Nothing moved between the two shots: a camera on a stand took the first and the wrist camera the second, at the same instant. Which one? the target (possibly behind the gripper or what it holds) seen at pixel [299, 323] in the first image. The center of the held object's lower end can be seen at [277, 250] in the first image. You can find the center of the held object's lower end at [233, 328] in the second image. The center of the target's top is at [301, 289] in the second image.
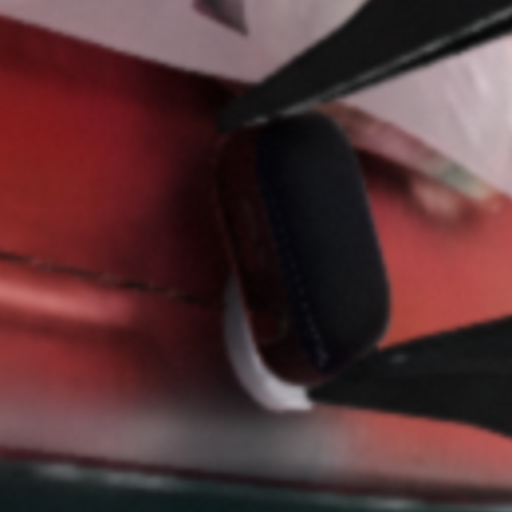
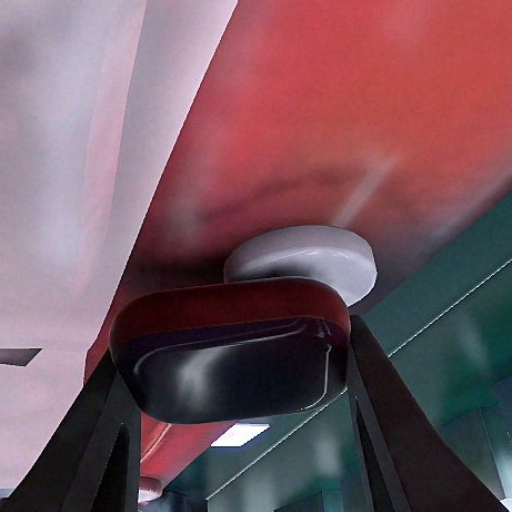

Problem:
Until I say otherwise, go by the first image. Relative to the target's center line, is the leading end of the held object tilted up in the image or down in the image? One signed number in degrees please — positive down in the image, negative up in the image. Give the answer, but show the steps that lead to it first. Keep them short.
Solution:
Leading end at [277, 250]
10 mm back along its center line: [328, 238]
If it were straight, that would be at [324, 239]
The difference has a component of 0.6 px up in the image
At about 6.09 px/mm, that's 0.6 / 6.09 = 0.1 mm
Its tail end leans asin(0.1 / 10) = 1° that way, so its leading end points down in the image
=> 1

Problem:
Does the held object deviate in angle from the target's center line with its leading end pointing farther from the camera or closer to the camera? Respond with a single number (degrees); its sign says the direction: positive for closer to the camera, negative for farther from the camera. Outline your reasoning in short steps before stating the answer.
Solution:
If it were straight, the held object would be seen about 54° from end-on
It's seen about 61° from end-on
Its tail end leans 61 - 54 = 7° farther from the camera, so its leading end points closer to the camera
=> 7

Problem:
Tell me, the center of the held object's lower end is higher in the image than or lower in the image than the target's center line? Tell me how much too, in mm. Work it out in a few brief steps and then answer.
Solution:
Leading end at [277, 250], target at [299, 323]
Gap along the axis ≈ 3.9 mm
Pushed straight on, it lands at [260, 254]
Its miss has a component of 75.7 px up in the image
Scale that way ≈ 5.73 px/mm
Offset = 75.7 / 5.73 = 13.2 mm
=> higher, 13.2 mm

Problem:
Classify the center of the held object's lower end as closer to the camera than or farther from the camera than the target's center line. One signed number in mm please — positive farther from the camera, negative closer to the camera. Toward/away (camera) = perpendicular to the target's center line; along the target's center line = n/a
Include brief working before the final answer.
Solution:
The first image: leading end at [277, 250], target at [299, 323]
The second image: leading end at [233, 328], target at [301, 289]
Let g be the gap along the axis, d the offset away from the first image's camera, and s the offset downward in the first image
s ≈ -13.2 mm
In the first image it looks -1.8 mm out along the axis: 0.81 g + 0.59 d + 0.02 s = -1.8
In the second image it looks 5.8 mm out along the axis: 0.9 g - 0.43 d + 0.08 s = 5.8
Solving: g = 3.8 mm, d = -7.9 mm
=> -7.9
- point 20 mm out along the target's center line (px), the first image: [393, 308]
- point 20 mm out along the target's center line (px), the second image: [315, 393]
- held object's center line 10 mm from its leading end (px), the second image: [236, 375]
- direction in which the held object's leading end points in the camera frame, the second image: [-0.07, -0.73, 0.69]
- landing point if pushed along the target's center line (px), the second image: [232, 310]
